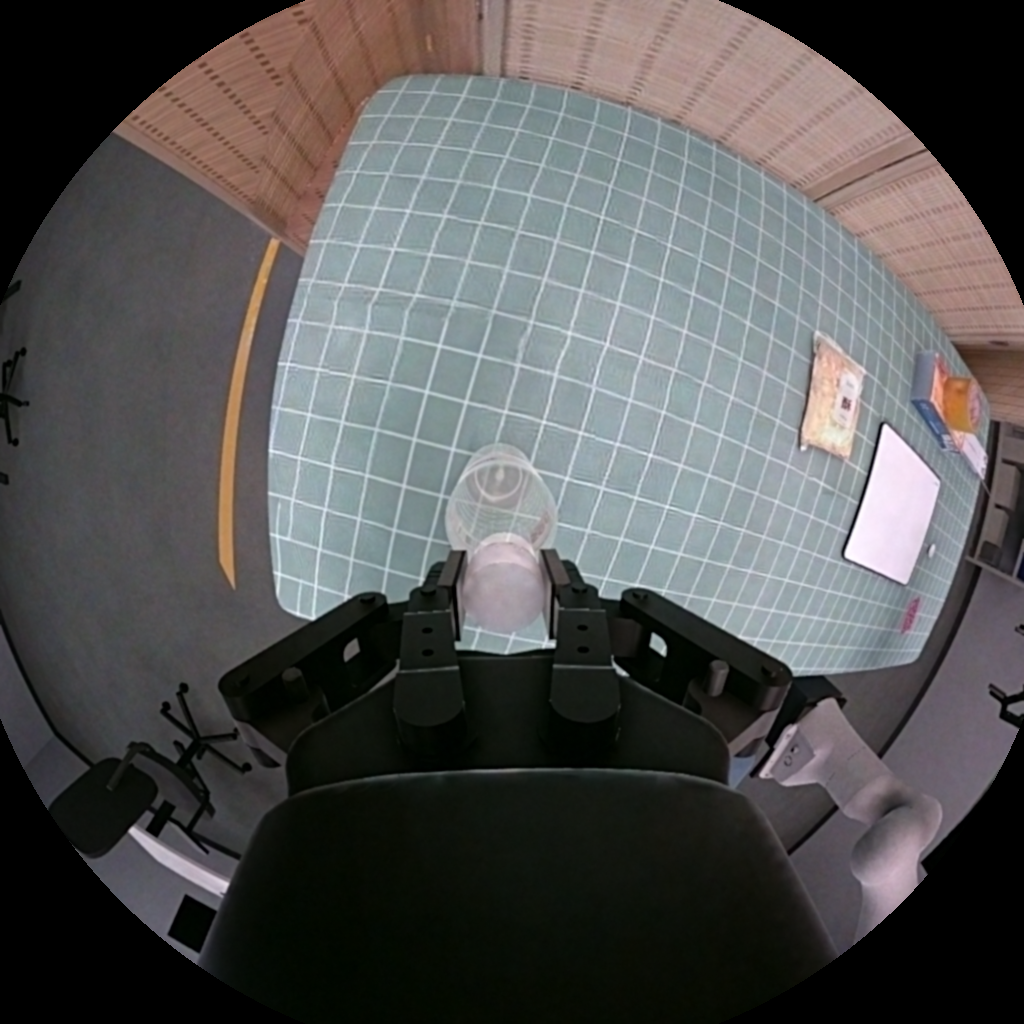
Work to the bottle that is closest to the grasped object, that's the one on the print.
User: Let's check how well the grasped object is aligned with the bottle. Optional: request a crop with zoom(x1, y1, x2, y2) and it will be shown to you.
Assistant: zoom(420, 520, 550, 650)
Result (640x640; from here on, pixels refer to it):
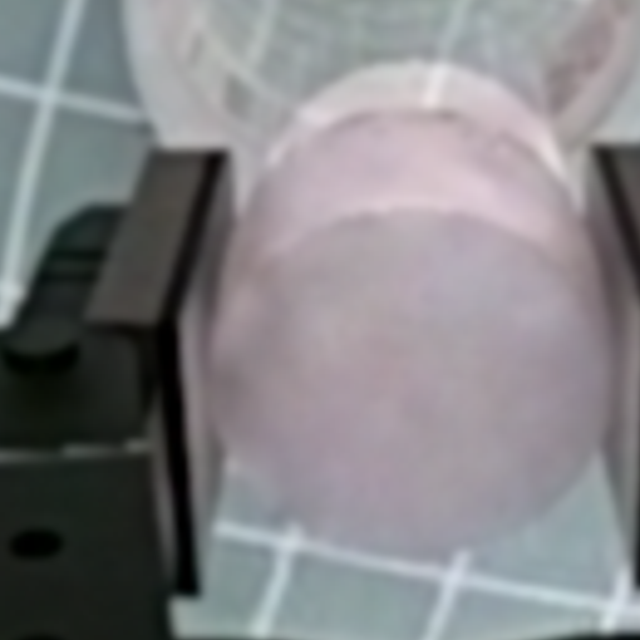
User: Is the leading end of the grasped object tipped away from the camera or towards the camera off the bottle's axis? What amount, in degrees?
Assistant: 0°
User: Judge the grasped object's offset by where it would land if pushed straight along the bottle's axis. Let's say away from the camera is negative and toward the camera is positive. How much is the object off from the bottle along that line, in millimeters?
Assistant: -4.9 mm
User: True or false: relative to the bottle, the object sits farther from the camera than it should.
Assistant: True
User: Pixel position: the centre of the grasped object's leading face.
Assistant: (410, 276)
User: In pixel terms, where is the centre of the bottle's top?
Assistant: (415, 205)
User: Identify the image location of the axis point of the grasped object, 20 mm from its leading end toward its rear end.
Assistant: (412, 387)
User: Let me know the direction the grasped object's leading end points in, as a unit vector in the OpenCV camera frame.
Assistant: [-0.03, -0.26, 0.96]
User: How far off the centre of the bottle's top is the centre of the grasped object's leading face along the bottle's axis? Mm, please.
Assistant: 3.7 mm
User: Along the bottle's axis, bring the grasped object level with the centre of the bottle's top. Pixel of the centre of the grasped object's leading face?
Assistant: (409, 258)
